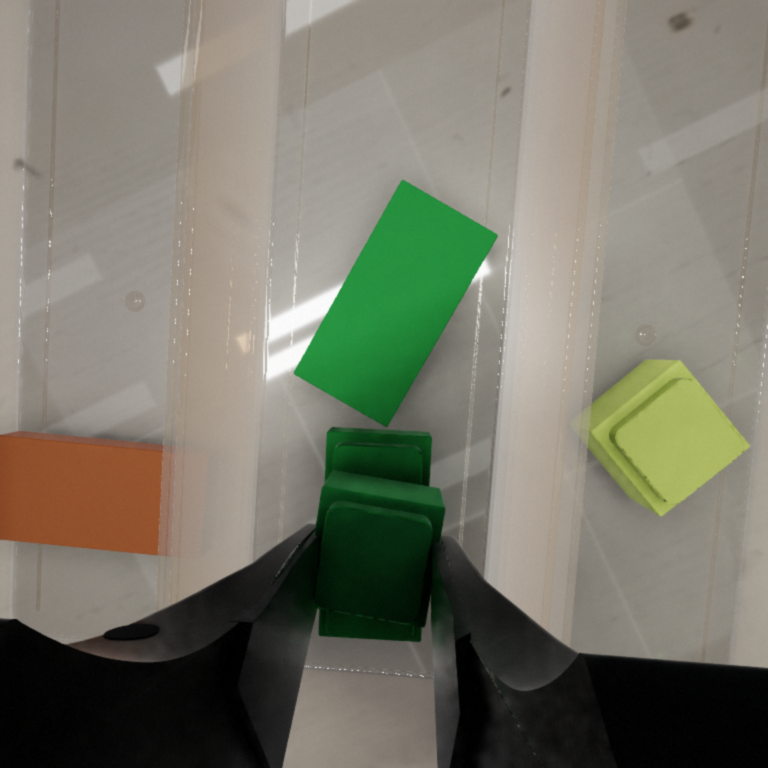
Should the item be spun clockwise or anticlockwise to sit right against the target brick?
anticlockwise
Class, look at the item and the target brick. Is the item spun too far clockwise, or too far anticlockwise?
clockwise
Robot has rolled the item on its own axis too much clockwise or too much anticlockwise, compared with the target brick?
clockwise
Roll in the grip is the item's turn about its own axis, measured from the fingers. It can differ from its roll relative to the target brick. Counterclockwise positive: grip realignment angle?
+7°
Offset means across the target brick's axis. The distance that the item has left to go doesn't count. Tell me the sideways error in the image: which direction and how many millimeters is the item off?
Right, 0.8 mm
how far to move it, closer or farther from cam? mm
farther, 4.2 mm
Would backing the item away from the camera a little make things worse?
No
